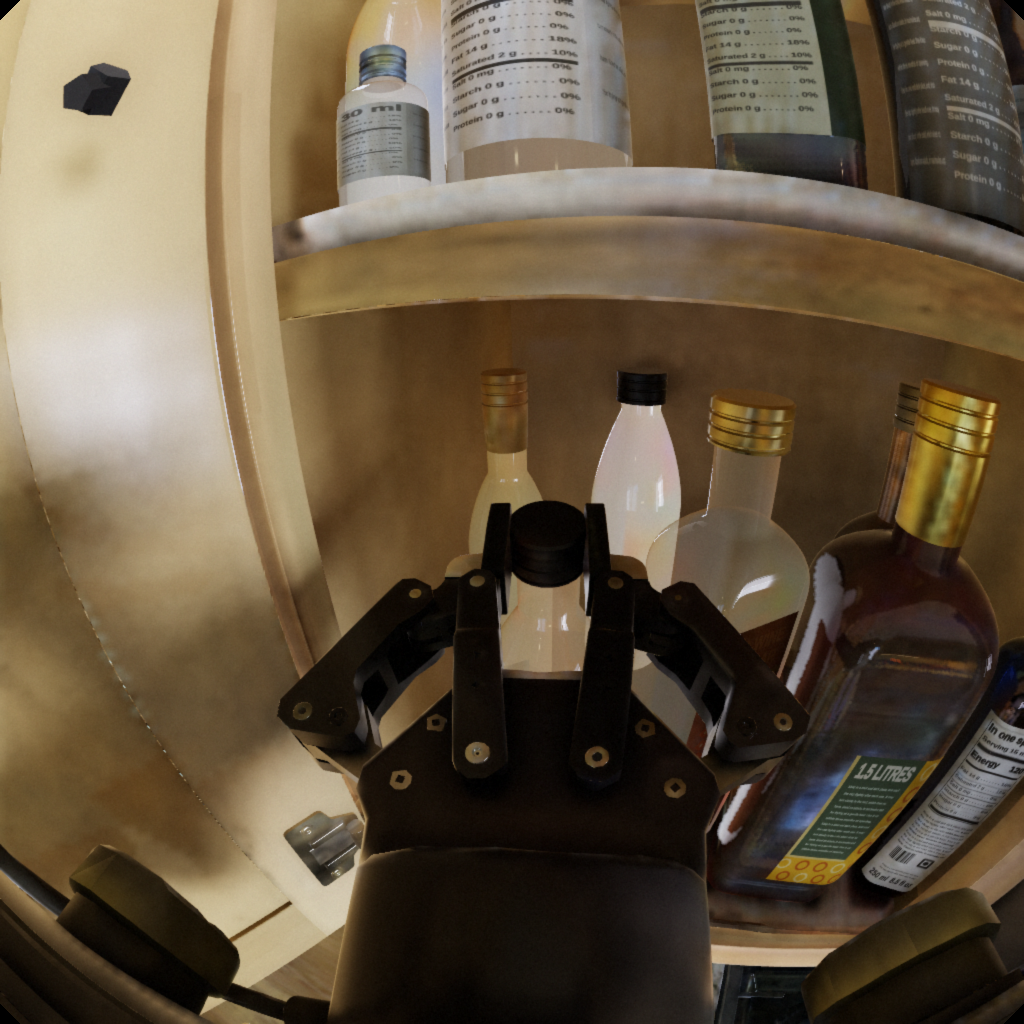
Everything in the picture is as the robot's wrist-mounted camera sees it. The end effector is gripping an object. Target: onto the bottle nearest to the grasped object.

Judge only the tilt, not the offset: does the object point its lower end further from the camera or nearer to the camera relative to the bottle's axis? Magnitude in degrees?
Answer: 11° further
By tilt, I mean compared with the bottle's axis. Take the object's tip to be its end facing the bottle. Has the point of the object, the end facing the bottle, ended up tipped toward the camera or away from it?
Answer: Away from it
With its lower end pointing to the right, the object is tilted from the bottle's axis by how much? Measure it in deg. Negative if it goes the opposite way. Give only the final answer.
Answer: 0
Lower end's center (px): (547, 561)
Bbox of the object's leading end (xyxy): [509, 537, 586, 588]
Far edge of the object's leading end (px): (547, 536)
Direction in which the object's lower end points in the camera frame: [0.05, 0.81, 0.59]
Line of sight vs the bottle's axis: 58°
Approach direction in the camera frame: [0.04, 0.91, 0.42]
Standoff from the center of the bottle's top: 5.0 mm
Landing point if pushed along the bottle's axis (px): (547, 572)
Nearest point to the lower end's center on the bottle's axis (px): (548, 560)
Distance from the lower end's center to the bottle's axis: 0.5 mm
